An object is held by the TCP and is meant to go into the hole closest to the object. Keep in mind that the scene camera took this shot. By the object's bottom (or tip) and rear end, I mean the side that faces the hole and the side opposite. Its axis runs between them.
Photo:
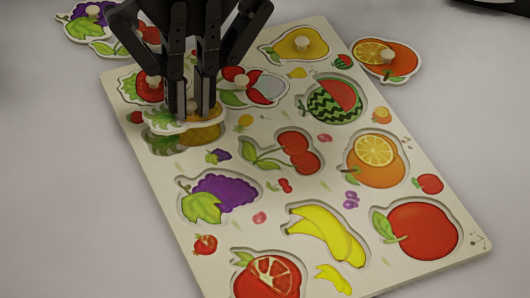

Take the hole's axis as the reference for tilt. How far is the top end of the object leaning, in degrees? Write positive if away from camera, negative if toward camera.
+8°
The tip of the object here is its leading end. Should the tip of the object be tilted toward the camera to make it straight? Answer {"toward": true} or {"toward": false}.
{"toward": false}
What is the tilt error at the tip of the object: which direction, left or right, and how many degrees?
Left, 3°
